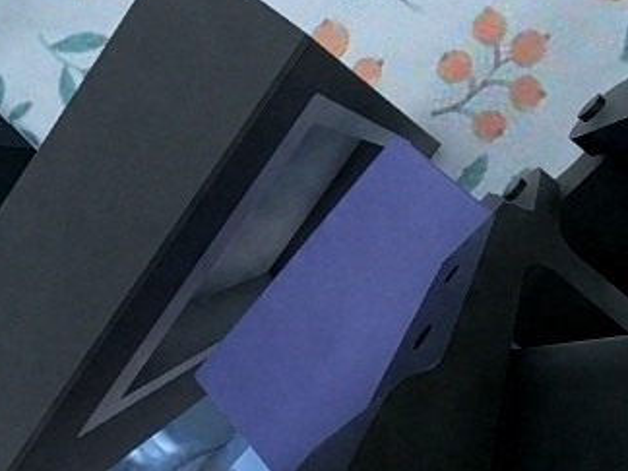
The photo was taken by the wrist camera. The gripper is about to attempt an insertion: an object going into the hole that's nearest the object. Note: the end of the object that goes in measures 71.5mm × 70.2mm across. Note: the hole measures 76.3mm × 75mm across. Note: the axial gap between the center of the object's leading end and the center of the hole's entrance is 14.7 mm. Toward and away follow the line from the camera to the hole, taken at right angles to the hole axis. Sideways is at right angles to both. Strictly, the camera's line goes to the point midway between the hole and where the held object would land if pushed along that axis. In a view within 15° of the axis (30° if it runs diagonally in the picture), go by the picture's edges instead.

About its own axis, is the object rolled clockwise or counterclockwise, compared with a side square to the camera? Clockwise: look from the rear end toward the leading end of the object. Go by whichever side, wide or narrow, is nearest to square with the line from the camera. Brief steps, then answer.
Across its leading end, its midline runs from (282, 333) to (426, 160)
Square to the camera, that would run from (264, 339) to (429, 170)
So it's rolled about 17° counterclockwise
Final answer: Counterclockwise
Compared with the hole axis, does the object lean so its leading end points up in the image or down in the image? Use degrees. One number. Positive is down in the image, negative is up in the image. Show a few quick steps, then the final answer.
Leading end at (354, 246)
20 mm back along its center line: (400, 290)
If it were straight, that would be at (404, 285)
The difference has a component of 5.9 px down in the image
At about 3.38 px/mm, that's 5.9 / 3.38 = 1.7 mm
Its rear end leans asin(1.7 / 20) = 5° that way, so its leading end points up in the image
Final answer: -5
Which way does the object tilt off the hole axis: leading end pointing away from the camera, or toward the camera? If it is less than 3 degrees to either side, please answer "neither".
Away
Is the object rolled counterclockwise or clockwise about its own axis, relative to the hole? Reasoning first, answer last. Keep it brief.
Across its leading end, its midline runs from (282, 333) to (426, 160)
Matched to the hole, that would run from (287, 330) to (424, 159)
So it's rolled about 5° clockwise
Final answer: Clockwise
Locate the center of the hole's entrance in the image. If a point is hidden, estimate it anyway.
(302, 239)
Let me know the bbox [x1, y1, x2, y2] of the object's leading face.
[188, 131, 443, 377]
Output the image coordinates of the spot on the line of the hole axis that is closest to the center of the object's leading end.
(337, 268)
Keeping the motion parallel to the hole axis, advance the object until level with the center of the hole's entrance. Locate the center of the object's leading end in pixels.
(319, 218)
